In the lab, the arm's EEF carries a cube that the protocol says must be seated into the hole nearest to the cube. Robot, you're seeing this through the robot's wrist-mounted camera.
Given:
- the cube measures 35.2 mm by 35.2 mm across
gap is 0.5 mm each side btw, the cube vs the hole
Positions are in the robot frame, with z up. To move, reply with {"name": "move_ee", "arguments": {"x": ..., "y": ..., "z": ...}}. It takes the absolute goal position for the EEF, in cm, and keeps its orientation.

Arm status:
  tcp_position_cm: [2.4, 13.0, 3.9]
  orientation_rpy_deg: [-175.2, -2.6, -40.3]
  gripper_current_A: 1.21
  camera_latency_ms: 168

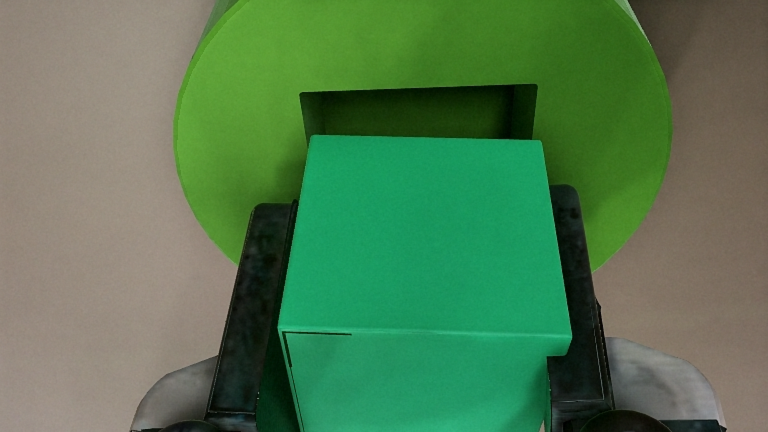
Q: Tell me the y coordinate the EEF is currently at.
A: 13.0
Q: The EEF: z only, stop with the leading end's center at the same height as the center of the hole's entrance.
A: {"name": "move_ee", "arguments": {"x": 2.4, "y": 13.0, "z": 3.6}}
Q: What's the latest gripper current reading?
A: 1.21 A
